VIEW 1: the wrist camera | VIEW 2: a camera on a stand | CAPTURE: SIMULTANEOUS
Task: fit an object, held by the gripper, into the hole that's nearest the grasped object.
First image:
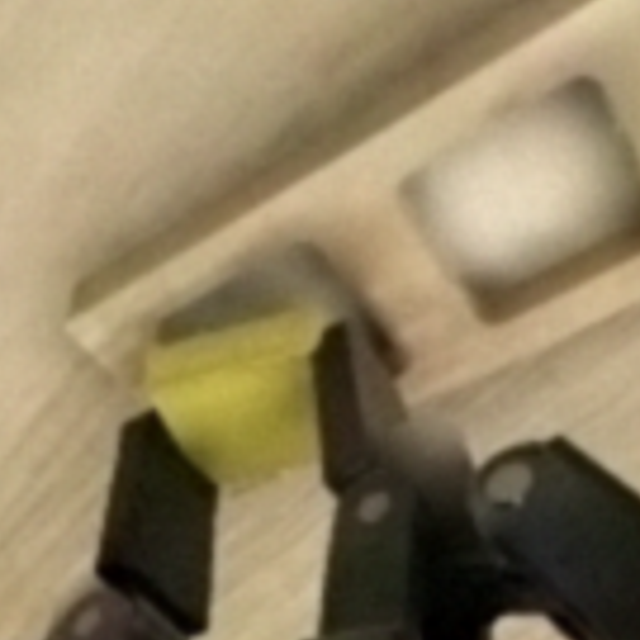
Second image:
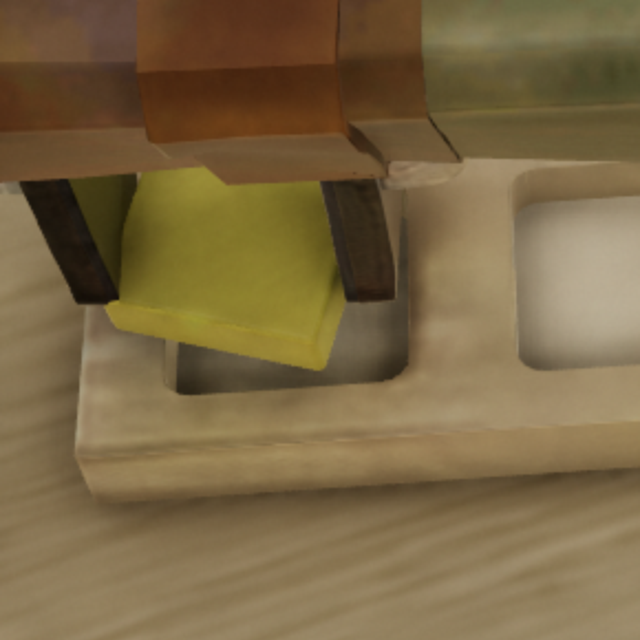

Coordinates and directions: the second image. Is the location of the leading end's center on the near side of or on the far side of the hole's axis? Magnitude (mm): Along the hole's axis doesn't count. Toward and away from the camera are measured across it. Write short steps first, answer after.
The second image: leading end at (248, 260), hole at (287, 283)
The first image: leading end at (257, 379), hole at (280, 350)
Let g be the gap along the axis, d the offset away from the second image's camera, and s the offset to the right in the second image
s ≈ -4.6 mm
In the second image it looks 4.5 mm out along the axis: 0.57 g + 0.82 d + 0.01 s = 4.5
In the first image it looks 5.1 mm out along the axis: 0.61 g - 0.55 d - 0.57 s = 5.1
Solving: g = 5.6 mm, d = 1.7 mm
Answer: far side, 1.7 mm

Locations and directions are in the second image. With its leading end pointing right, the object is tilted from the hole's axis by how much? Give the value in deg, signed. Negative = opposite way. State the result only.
3

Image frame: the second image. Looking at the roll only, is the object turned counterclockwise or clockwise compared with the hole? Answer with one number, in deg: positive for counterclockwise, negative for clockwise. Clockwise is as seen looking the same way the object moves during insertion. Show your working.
Across its leading end, its midline runs from (144, 239) to (353, 281)
Matched to the hole, that would run from (139, 268) to (357, 252)
So it's rolled about 17° clockwise
Answer: -17

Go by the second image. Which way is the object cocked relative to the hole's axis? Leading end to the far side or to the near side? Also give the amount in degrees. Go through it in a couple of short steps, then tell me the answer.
Leading end at (248, 260)
10 mm back along its center line: (236, 230)
If it were straight, that would be at (237, 220)
The difference has a component of 8.0 px to the near side
At about 5.76 px/mm, that's 8.0 / 5.76 = 1.4 mm
Its back end leans asin(1.4 / 10) = 8° that way, so its leading end points to the far side
Answer: far side, 8°

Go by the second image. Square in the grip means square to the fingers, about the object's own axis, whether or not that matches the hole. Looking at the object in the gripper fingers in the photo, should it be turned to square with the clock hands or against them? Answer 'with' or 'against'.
against

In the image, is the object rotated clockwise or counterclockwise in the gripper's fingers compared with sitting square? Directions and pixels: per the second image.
clockwise

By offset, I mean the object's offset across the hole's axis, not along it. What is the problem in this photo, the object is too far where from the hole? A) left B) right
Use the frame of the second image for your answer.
A

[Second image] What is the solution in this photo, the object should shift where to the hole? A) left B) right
B
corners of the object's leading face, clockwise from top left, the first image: (145, 347), (320, 299), (360, 408), (202, 447)
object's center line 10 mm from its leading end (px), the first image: (260, 420)
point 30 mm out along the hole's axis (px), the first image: (283, 464)
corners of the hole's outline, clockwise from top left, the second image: (171, 190), (407, 175), (410, 380), (161, 397)
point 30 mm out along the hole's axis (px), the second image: (255, 161)
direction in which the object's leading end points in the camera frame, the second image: [0.05, 0.40, 0.91]
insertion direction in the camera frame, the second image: [0.04, 0.54, 0.84]
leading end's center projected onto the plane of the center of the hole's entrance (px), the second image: (254, 282)
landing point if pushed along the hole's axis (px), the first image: (257, 359)

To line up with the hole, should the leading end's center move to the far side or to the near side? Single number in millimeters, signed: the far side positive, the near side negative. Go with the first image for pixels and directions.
-2.2

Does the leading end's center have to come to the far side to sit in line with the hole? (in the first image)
no
